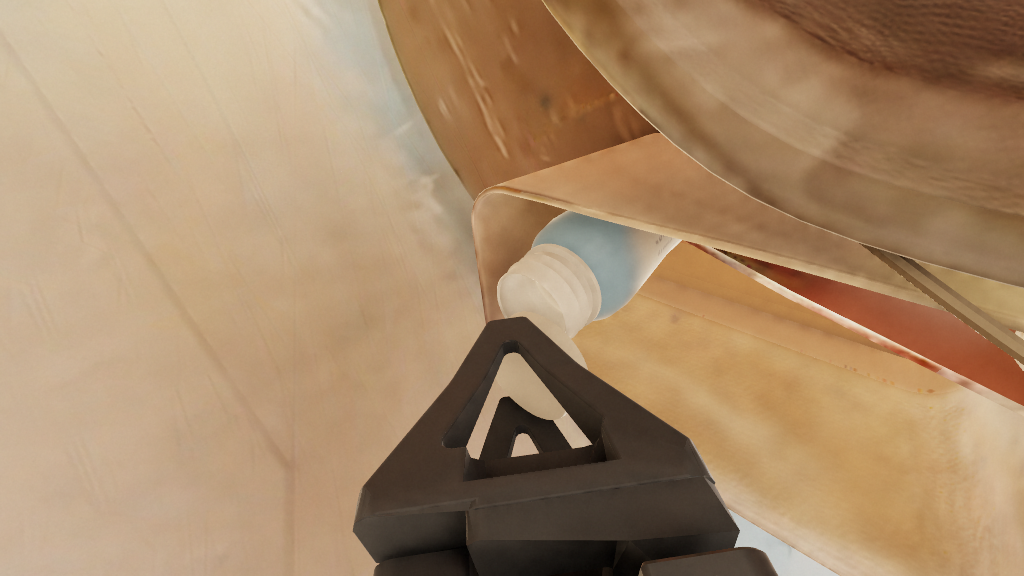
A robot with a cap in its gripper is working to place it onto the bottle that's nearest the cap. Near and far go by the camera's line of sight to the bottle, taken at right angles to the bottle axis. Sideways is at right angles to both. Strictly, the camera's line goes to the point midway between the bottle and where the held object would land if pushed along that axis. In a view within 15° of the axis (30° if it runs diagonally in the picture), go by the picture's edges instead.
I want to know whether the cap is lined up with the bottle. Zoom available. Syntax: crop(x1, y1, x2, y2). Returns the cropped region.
crop(400, 230, 620, 450)
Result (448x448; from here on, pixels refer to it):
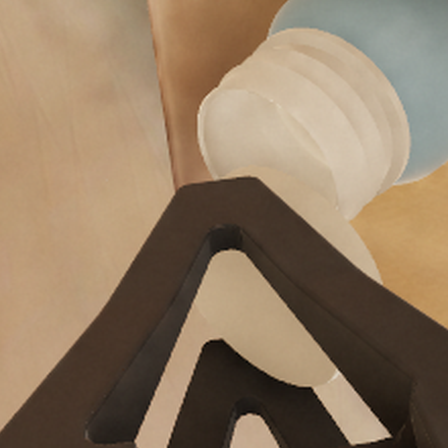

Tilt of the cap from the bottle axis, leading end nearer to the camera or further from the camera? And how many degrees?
2° nearer

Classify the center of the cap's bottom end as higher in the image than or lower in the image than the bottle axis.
lower

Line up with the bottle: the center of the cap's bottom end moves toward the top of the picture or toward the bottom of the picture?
up

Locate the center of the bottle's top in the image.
(263, 167)

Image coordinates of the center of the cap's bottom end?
(294, 255)

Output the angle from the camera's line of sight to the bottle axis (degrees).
54

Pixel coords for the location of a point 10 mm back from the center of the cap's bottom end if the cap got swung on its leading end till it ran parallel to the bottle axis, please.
(262, 287)

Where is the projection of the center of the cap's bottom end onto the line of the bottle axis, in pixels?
(256, 173)

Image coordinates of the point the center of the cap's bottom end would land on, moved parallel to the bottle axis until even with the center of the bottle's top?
(301, 248)
